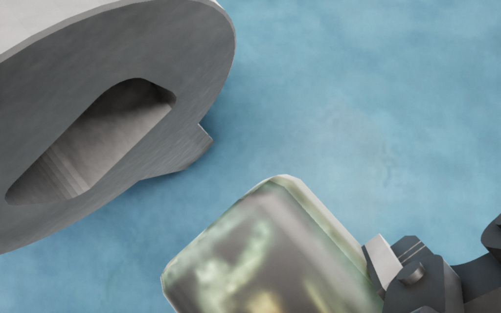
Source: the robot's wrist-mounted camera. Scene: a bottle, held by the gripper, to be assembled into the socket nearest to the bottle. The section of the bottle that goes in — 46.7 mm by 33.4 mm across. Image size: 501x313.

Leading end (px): [224, 219]
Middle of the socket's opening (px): [98, 146]
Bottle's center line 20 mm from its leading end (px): [271, 276]
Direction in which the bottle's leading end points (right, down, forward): [-0.64, -0.74, 0.17]
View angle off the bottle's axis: 84°
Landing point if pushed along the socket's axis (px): [136, 113]
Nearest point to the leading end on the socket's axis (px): [184, 254]

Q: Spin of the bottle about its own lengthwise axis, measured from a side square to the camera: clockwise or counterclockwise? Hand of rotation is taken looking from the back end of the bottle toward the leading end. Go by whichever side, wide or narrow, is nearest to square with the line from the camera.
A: Counterclockwise

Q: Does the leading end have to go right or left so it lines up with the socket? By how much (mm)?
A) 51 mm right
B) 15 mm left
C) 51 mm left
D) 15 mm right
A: B

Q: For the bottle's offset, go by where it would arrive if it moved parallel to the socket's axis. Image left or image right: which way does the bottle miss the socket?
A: Image right

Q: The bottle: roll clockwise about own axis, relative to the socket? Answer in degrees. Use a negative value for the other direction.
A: -1

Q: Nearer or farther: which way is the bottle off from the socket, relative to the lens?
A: Nearer

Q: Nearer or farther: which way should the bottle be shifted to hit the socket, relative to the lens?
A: Farther

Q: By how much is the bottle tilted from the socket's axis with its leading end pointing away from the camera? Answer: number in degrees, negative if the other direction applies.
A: 0

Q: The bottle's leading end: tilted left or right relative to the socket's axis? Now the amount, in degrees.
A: 0°
